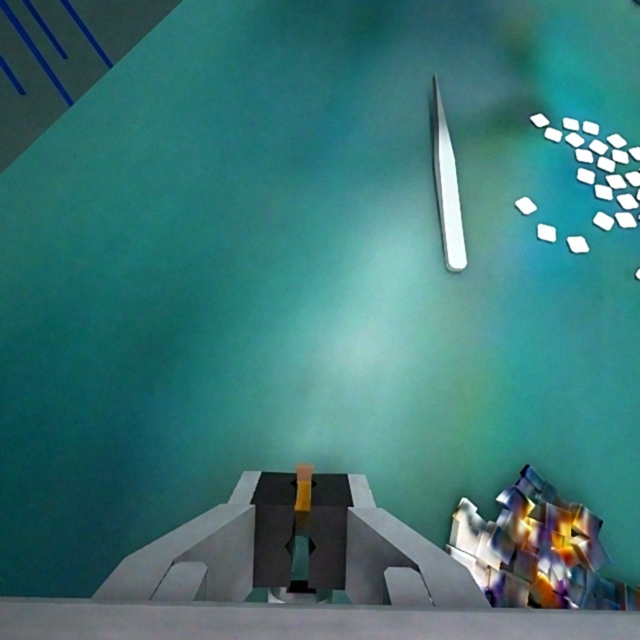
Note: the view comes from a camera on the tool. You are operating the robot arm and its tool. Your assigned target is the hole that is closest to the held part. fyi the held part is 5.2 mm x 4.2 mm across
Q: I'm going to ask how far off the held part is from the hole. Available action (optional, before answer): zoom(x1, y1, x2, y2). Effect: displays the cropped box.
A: zoom(190, 430, 370, 610)
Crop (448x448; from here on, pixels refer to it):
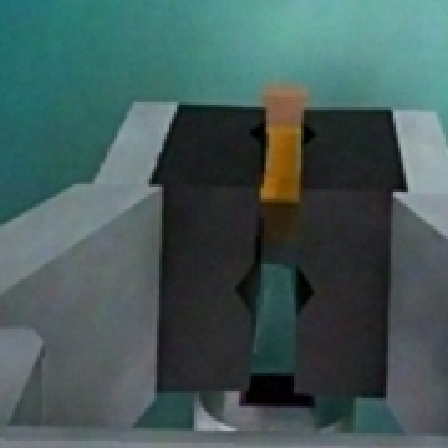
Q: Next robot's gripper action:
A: Tilt the held part's back end 23° farther from the camera, pivoting on its leading end. Then push it straight in.
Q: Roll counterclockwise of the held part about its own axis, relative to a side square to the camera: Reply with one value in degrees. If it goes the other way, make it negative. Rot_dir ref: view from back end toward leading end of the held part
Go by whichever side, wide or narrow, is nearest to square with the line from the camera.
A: -2
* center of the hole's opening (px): (277, 389)
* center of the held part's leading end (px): (280, 248)
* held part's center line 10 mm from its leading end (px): (283, 159)
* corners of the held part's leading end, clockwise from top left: (258, 233), (305, 234), (304, 265), (254, 263)
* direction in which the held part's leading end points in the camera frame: [-0.03, 1.00, 0.06]
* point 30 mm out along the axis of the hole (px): (291, 66)
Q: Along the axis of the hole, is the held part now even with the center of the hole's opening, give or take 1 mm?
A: no
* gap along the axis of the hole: 1.21 cm
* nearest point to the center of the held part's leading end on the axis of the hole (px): (283, 249)
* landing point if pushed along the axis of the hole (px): (274, 388)
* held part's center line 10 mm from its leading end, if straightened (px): (285, 143)
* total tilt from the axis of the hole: 23°
